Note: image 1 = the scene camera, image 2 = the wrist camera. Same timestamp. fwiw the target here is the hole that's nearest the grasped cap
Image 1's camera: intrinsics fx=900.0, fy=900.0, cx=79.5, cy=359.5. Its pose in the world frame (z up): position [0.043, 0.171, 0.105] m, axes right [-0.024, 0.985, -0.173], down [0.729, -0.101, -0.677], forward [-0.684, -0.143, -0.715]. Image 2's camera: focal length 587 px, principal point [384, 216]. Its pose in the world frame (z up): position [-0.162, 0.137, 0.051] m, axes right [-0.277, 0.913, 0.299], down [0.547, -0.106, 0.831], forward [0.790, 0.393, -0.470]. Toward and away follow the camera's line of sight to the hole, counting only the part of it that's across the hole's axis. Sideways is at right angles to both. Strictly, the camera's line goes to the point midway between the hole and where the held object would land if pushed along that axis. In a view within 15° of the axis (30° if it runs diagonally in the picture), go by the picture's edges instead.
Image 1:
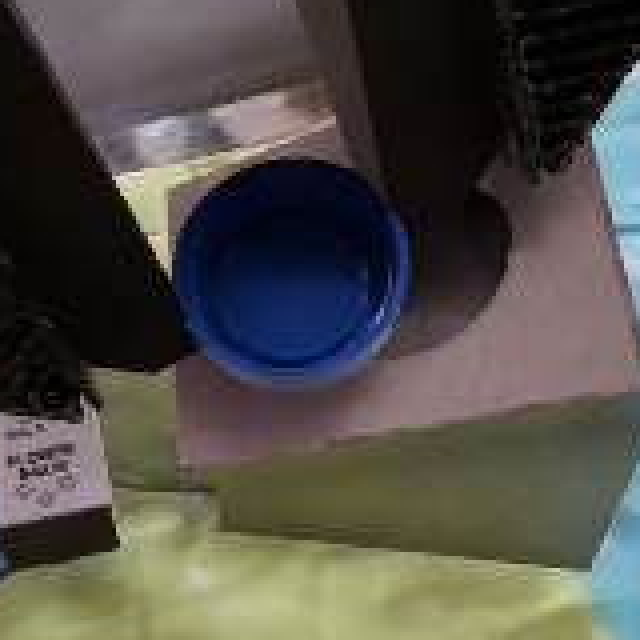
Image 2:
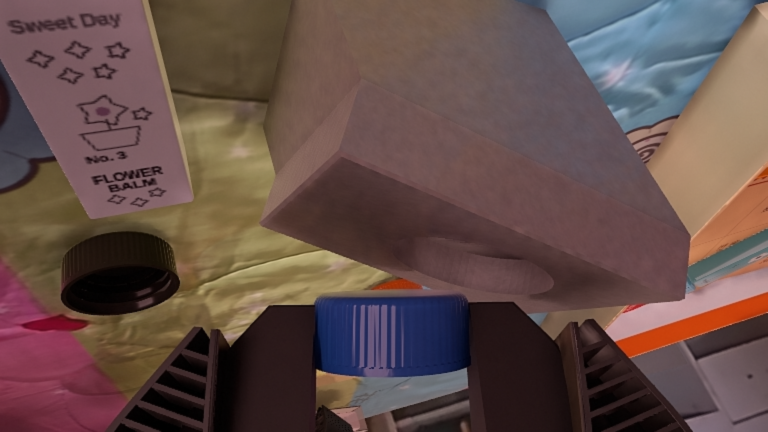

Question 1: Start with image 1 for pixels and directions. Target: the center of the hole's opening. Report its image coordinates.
[392, 255]

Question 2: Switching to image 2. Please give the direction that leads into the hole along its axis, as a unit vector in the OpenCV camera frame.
[0.25, -0.91, 0.32]

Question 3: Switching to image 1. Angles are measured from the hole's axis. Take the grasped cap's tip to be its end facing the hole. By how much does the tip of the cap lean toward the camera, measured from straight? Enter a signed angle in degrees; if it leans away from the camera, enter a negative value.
-17°

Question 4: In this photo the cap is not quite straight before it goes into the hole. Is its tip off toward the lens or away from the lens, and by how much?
Away from the lens, 17°

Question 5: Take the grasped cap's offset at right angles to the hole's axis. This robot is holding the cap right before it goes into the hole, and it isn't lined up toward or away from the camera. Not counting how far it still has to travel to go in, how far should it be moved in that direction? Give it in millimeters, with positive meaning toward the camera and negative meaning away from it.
+2.2 mm

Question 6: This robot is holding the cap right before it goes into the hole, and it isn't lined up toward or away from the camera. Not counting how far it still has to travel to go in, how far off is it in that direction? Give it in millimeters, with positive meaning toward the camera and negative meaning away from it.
-2.2 mm

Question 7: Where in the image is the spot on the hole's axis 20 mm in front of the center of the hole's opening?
[343, 201]

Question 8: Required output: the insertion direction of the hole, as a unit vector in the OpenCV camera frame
[0.60, 0.29, 0.75]

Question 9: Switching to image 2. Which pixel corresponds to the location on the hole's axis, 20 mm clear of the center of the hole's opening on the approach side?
[448, 364]

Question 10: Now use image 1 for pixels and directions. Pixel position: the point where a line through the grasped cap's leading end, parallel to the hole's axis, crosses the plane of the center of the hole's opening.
[316, 313]

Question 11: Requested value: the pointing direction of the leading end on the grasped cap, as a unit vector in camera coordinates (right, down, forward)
[0.28, 0.23, 0.93]

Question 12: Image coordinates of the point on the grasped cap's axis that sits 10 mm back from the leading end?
[287, 273]

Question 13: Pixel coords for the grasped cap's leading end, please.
[292, 294]

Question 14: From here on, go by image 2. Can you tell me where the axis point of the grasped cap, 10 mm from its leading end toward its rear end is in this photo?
[391, 342]

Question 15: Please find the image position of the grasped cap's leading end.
[390, 292]

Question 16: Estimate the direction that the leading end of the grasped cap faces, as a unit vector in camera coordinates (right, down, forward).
[-0.02, -1.00, 0.08]

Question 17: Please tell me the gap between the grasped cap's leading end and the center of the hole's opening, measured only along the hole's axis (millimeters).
9.0

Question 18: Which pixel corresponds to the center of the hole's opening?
[469, 268]

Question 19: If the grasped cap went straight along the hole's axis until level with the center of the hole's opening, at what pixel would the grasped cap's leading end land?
[401, 251]

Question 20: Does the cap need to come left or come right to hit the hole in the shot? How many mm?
Right, 14.6 mm

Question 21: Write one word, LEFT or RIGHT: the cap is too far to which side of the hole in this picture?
LEFT
